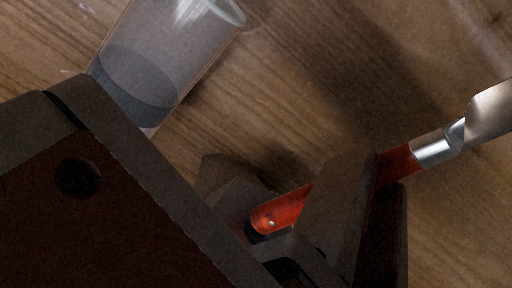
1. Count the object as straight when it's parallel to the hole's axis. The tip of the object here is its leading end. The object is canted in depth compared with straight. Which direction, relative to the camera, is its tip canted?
Toward the camera
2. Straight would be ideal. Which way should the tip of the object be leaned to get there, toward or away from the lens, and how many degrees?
Away from the lens, 8°
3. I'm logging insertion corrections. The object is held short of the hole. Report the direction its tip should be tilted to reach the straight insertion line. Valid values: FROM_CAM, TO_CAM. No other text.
FROM_CAM
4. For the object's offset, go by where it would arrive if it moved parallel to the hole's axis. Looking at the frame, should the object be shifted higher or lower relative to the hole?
Lower
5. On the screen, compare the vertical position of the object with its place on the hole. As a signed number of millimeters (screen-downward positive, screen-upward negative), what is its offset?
-4.2 mm
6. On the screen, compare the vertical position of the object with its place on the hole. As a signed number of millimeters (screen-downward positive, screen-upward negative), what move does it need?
+4.2 mm
